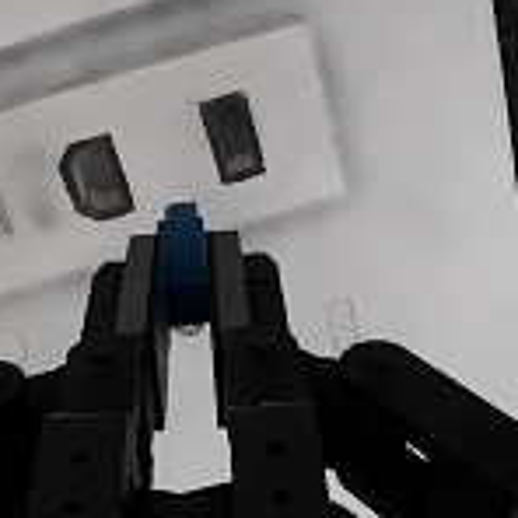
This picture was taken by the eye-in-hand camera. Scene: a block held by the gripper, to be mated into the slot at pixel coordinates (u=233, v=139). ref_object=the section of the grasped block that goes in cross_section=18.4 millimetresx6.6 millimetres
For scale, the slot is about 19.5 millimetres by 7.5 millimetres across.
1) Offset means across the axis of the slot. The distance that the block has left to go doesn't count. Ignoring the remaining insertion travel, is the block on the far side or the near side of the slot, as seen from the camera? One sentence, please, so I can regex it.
It is on the far side.
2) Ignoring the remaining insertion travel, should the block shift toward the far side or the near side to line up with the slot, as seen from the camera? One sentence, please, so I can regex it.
It should shift toward the near side.
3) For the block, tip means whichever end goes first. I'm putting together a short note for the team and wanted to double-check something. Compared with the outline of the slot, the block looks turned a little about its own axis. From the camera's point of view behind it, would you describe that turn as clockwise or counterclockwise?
Clockwise
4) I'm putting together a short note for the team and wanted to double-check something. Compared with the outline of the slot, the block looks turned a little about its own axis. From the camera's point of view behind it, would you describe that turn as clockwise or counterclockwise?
Clockwise
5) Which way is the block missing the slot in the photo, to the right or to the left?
It's missing it to the left.
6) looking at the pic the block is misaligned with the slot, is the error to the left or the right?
to the left
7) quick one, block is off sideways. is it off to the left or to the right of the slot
to the left
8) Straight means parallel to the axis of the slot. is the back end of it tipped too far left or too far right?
left
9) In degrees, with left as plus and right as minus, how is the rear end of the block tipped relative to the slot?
+5°
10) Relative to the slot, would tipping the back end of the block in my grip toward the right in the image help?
Yes
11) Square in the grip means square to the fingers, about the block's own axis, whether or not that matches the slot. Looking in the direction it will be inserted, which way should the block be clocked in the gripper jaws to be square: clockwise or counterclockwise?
Clockwise
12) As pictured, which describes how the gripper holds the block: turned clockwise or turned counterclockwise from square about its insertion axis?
It's held turned counterclockwise from square.
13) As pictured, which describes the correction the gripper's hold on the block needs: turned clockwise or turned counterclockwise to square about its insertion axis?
It needs to be turned clockwise.
